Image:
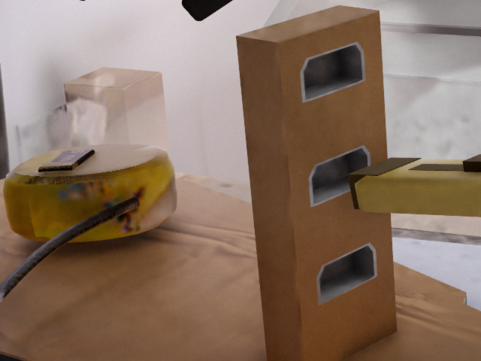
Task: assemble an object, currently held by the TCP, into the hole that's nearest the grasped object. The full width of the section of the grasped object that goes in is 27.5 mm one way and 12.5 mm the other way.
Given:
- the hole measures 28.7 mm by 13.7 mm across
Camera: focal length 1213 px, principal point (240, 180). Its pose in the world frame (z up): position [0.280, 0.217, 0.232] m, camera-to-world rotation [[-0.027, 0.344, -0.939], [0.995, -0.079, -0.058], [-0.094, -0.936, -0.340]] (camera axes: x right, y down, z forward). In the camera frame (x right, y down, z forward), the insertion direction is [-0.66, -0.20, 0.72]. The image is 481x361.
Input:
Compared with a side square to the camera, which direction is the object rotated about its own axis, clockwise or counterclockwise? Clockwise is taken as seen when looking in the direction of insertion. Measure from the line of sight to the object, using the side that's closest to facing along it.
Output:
counterclockwise

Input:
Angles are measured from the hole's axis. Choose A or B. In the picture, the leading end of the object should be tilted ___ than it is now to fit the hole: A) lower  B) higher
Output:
B

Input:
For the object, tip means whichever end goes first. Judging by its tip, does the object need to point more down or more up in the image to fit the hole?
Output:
up

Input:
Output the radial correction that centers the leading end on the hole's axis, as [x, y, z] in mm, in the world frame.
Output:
[0.3, -0.4, 0.1]

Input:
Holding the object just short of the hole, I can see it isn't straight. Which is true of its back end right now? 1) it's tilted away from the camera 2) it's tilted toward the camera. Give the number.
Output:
2

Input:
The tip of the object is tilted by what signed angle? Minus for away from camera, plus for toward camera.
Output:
-5°

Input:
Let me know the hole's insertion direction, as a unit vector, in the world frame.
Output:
[-0.73, -0.69, 0.00]

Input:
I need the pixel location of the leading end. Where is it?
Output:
(372, 182)

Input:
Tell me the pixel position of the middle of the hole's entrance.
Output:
(340, 174)

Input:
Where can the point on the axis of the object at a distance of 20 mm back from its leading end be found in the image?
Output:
(415, 184)

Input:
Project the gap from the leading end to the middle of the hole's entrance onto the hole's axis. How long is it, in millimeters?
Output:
15.1 mm

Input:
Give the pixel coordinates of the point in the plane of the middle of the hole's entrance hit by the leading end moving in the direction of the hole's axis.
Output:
(341, 174)

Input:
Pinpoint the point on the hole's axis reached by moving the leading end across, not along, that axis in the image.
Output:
(371, 183)

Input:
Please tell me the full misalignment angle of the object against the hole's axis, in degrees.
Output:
11
